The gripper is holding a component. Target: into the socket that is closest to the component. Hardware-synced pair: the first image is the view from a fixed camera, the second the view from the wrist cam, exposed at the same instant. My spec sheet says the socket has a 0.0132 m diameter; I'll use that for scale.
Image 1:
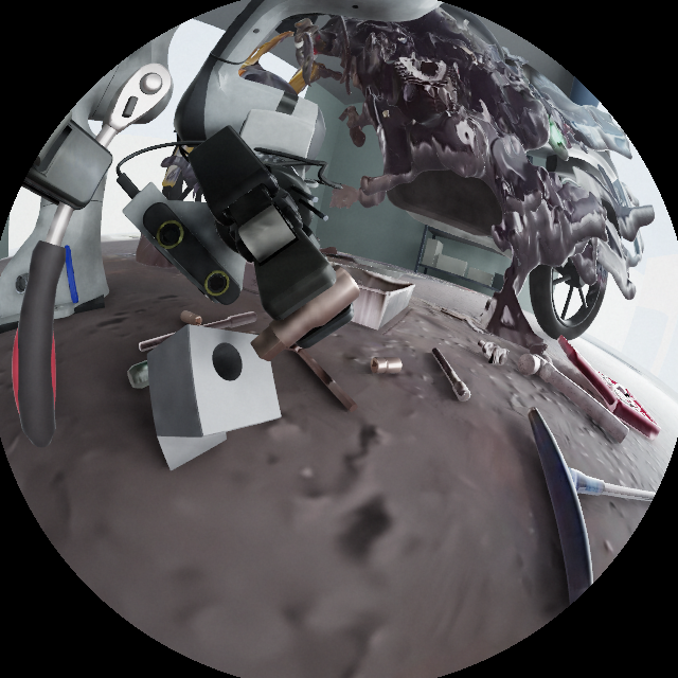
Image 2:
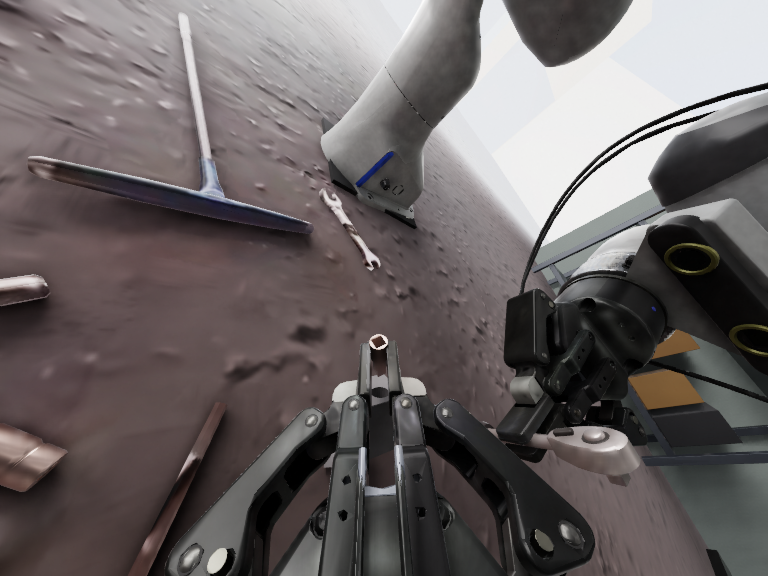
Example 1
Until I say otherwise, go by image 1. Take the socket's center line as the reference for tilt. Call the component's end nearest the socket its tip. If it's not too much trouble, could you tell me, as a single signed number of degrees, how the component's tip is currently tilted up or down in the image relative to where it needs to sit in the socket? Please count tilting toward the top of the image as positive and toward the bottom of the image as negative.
-20°
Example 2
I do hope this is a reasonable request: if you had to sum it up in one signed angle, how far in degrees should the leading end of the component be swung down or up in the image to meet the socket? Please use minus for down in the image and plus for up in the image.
+20°
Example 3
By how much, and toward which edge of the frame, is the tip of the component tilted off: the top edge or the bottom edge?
20° toward the bottom edge
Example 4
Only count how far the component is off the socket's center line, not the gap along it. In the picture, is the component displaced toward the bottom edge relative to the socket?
Yes
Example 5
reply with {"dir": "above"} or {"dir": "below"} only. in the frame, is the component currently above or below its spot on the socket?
{"dir": "below"}
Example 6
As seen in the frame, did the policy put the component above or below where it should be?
Below
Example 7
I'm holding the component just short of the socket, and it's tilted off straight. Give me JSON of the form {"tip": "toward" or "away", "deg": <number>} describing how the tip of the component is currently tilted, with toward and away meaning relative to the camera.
{"tip": "toward", "deg": 26}
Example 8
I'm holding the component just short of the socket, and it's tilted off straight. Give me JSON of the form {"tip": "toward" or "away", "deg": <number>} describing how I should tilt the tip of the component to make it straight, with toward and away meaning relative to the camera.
{"tip": "away", "deg": 26}
